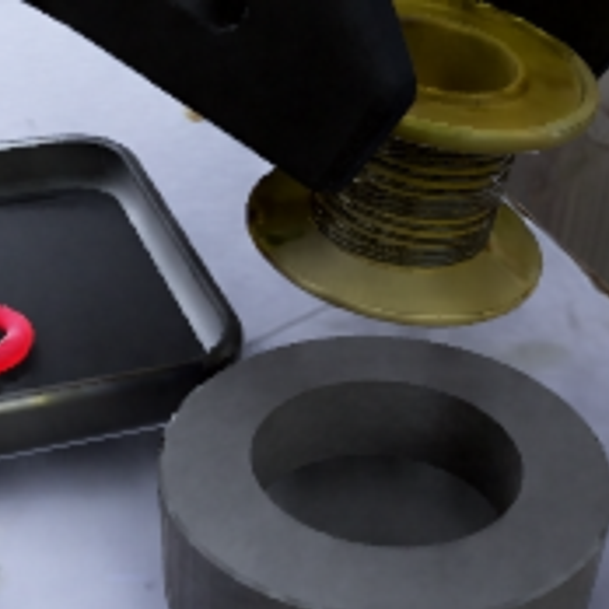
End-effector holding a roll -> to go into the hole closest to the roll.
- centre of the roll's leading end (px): [393, 240]
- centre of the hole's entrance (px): [386, 457]
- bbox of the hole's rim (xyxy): [250, 380, 523, 547]
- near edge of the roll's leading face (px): [383, 325]
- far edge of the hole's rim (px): [393, 379]
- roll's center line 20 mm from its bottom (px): [439, 55]
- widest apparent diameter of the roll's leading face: 300 px
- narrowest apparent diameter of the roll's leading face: 155 px
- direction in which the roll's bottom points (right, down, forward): [-0.16, 0.68, 0.71]
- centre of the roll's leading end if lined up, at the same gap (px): [408, 252]
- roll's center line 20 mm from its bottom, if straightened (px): [411, 47]
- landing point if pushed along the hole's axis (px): [373, 444]
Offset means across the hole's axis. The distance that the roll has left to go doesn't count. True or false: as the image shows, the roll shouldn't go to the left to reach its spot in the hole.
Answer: True
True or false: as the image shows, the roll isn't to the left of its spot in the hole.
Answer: False
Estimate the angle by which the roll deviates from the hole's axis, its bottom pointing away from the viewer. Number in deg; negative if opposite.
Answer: 3
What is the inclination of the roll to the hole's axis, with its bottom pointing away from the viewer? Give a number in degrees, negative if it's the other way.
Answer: 3
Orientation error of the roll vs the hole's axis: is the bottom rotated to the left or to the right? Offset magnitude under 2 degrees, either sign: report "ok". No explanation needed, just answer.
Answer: left
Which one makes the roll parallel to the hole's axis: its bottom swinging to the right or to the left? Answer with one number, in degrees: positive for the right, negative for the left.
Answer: 8
